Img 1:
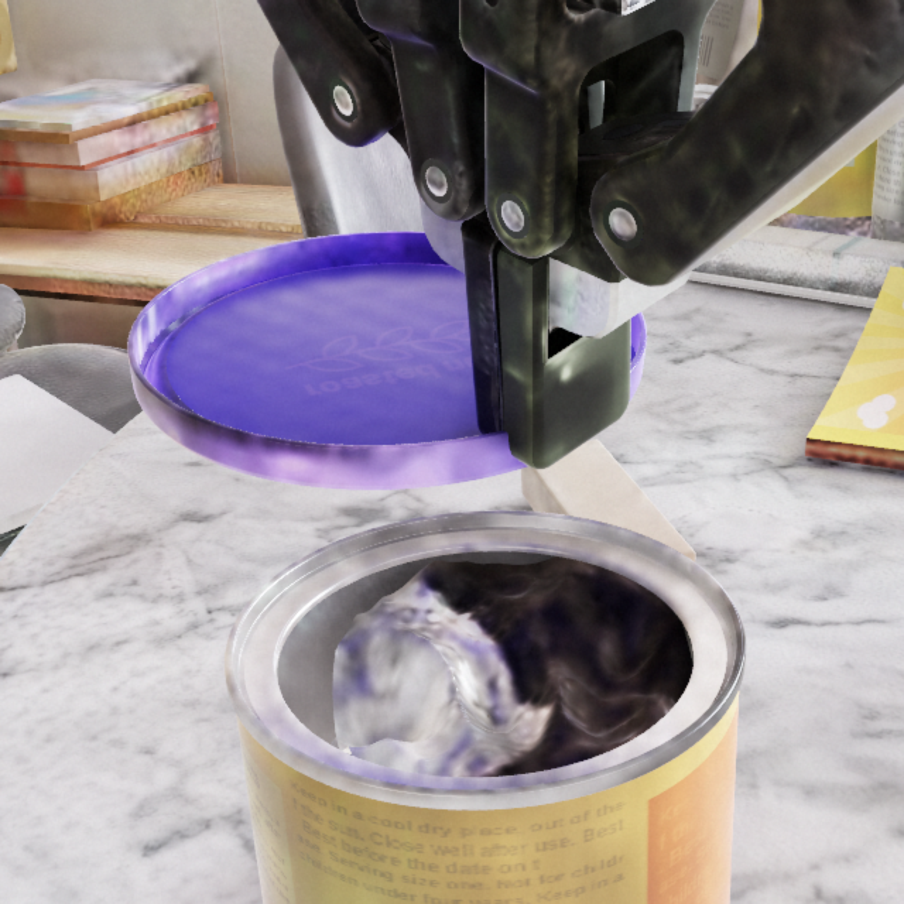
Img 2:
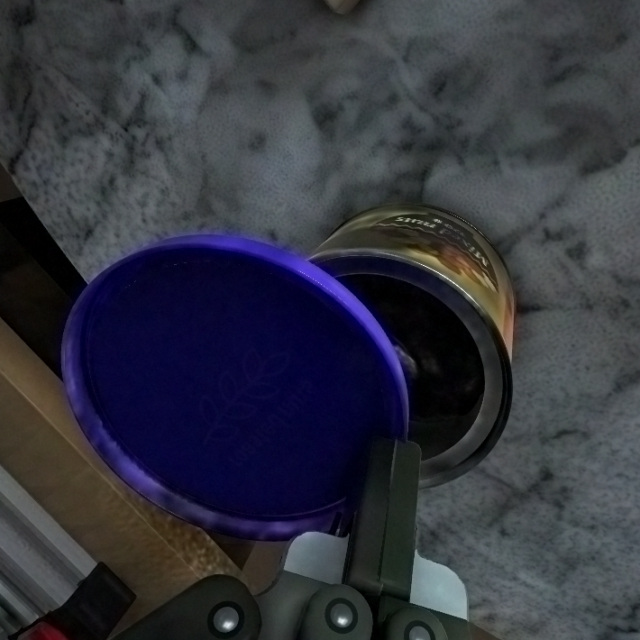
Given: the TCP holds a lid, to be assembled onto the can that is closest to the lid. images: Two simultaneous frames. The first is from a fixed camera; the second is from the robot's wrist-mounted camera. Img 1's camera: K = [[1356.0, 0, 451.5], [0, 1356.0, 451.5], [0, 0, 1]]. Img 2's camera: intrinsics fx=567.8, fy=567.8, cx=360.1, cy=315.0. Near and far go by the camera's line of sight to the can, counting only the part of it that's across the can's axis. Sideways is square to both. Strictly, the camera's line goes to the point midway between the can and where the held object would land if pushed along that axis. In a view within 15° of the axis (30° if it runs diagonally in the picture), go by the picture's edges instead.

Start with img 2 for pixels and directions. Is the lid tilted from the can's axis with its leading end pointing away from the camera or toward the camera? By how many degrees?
0°

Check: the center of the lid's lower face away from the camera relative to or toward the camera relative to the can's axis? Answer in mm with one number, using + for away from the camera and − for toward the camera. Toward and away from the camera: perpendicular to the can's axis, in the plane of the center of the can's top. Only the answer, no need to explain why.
-1
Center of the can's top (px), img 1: [482, 626]
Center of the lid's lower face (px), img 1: [390, 366]
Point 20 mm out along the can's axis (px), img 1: [477, 520]
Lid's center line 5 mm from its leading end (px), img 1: [389, 339]
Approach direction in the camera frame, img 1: [0.05, 0.91, 0.41]
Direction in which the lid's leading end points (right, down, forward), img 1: [0.01, 0.87, 0.49]
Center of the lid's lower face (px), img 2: [241, 394]
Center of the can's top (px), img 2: [370, 383]
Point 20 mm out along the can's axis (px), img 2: [352, 418]
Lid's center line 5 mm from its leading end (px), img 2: [233, 405]
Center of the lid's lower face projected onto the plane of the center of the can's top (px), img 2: [295, 331]
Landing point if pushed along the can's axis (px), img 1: [405, 558]

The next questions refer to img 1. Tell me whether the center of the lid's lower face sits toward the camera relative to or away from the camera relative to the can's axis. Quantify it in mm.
25 mm away

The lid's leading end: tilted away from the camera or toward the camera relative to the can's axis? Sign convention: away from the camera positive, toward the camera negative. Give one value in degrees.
5

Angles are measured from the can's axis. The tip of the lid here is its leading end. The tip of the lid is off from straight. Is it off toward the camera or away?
away
